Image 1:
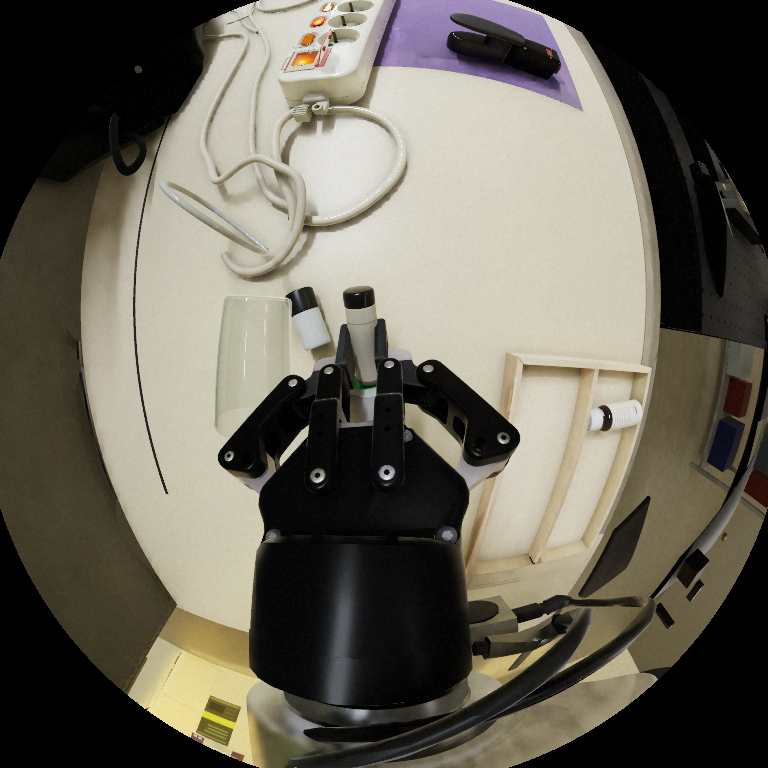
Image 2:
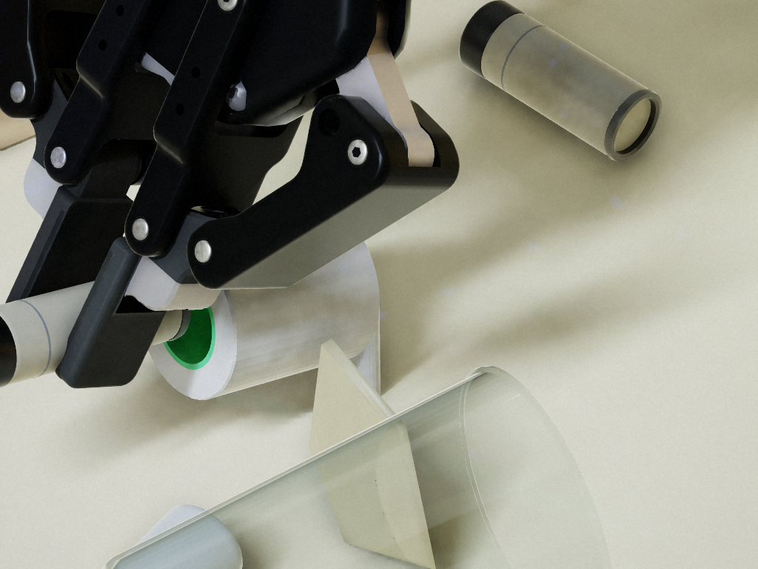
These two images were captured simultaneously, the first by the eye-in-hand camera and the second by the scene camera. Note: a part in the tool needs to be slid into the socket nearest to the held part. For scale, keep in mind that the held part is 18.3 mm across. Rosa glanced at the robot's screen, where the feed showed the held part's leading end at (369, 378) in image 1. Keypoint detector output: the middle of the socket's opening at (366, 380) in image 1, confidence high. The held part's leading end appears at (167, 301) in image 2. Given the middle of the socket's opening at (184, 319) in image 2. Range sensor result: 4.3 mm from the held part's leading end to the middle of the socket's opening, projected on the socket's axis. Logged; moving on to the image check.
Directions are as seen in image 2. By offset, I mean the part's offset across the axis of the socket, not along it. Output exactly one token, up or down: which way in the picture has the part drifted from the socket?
up
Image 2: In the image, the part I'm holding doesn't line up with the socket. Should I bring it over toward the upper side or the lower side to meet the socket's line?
lower
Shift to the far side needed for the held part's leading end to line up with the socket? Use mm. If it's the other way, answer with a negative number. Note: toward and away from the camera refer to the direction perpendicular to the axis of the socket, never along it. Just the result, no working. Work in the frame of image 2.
1
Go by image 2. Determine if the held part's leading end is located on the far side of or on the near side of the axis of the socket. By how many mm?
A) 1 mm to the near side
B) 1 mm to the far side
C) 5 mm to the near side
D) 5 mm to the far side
A
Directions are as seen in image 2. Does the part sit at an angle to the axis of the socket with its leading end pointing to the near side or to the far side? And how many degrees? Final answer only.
far side, 4°
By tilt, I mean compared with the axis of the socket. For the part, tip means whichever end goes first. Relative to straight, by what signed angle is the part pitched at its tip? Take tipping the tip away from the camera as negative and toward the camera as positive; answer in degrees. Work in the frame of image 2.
-4°
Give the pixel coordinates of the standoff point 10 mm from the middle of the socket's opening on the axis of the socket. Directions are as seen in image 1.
(365, 367)
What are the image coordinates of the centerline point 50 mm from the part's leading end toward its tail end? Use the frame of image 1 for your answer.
(360, 305)
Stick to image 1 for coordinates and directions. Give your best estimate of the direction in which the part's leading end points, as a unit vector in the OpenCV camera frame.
[0.09, 0.82, 0.56]
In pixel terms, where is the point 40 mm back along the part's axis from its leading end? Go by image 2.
(32, 337)
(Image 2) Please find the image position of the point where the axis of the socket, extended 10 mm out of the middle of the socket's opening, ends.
(150, 328)
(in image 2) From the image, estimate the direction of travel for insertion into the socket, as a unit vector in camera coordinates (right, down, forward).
[0.76, -0.21, 0.61]
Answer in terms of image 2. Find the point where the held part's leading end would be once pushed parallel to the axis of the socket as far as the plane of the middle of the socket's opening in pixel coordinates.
(182, 297)
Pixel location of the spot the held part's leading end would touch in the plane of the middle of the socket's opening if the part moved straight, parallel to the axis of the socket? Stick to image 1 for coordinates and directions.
(370, 383)
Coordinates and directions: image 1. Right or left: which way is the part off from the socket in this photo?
It's off to the right.
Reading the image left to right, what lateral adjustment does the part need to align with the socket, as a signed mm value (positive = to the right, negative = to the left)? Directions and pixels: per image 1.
-2 mm
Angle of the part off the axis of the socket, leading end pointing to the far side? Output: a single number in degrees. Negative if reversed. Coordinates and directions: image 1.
2
